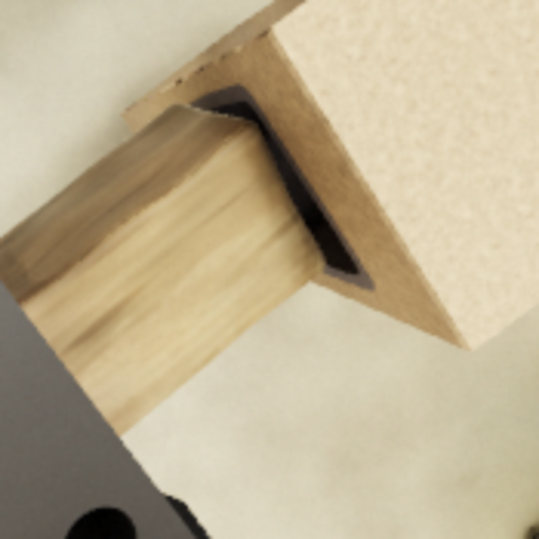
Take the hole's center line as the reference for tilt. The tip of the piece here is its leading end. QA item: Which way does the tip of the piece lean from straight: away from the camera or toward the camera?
The tip leans 3° away from the camera.
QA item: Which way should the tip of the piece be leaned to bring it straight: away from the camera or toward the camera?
The tip should be leaned 3° toward the camera.
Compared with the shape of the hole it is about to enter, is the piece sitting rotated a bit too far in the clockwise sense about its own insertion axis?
Yes
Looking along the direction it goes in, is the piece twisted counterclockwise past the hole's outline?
No.
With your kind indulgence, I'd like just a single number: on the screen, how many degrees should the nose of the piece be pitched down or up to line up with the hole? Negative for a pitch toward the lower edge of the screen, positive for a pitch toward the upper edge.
-2°
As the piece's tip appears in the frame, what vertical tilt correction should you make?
Tip tilted down
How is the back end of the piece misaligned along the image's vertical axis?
Tilted down
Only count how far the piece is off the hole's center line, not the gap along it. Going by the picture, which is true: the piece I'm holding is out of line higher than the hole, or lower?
higher
